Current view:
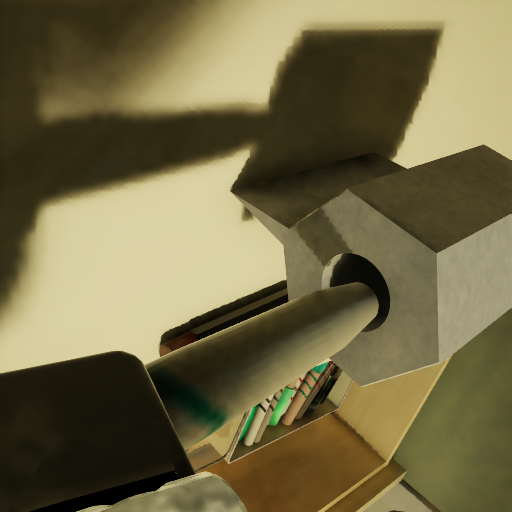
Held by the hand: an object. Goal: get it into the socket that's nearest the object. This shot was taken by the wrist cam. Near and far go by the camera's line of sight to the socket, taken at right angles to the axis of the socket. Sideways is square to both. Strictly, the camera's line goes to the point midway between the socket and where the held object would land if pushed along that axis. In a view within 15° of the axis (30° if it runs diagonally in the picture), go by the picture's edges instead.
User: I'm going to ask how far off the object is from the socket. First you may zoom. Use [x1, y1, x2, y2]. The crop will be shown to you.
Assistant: [190, 180, 460, 450]
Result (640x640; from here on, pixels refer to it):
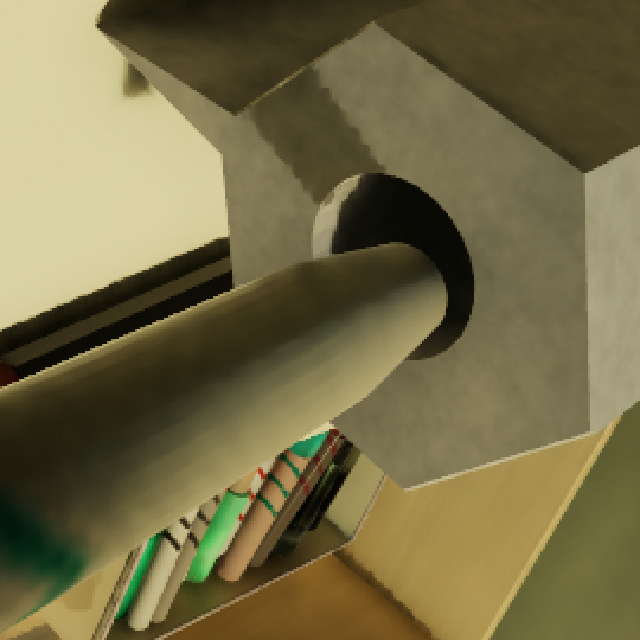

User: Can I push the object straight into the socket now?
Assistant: Not yet. Move the object 2.3 mm up in the image and 2.3 mm farther from the camera. Then guide it straight in.
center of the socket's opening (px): (389, 267)
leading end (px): (408, 287)
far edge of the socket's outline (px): (327, 302)
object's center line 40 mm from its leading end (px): (68, 468)
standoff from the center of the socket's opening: 1.8 mm
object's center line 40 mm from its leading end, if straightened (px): (75, 470)
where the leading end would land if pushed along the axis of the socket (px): (419, 281)
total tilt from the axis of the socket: 1°
